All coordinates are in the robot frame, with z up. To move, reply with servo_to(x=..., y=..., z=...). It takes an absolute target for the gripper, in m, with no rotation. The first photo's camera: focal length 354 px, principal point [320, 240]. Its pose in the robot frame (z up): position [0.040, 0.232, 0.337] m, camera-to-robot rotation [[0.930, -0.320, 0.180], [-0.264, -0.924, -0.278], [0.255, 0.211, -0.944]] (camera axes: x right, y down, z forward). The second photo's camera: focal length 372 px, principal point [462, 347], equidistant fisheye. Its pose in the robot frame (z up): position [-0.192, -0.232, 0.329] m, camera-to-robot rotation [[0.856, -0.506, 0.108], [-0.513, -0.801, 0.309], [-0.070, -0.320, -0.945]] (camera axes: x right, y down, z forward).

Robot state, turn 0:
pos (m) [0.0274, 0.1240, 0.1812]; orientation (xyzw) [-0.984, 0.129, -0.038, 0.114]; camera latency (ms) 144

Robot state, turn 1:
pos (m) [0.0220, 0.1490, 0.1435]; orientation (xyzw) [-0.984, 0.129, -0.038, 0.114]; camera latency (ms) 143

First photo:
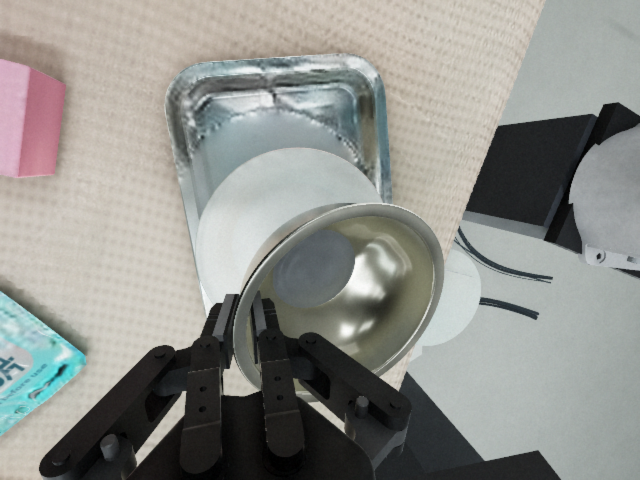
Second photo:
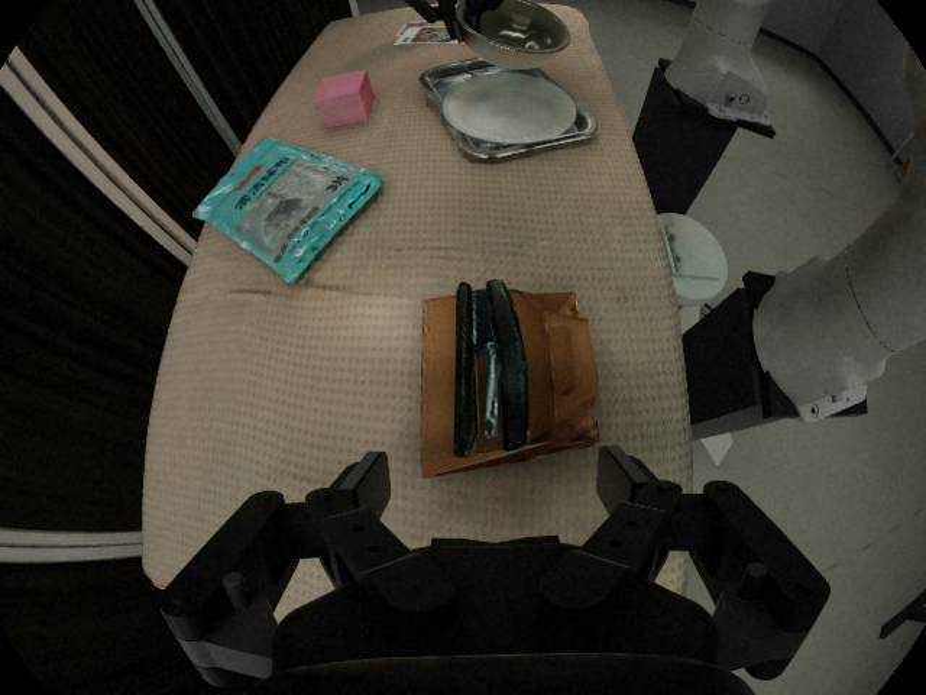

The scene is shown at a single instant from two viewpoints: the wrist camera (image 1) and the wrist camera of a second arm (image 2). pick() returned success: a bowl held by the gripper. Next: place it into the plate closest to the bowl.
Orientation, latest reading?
[-0.984, 0.129, -0.038, 0.114]
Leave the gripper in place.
servo_to(x=0.0220, y=0.1490, z=0.1435)
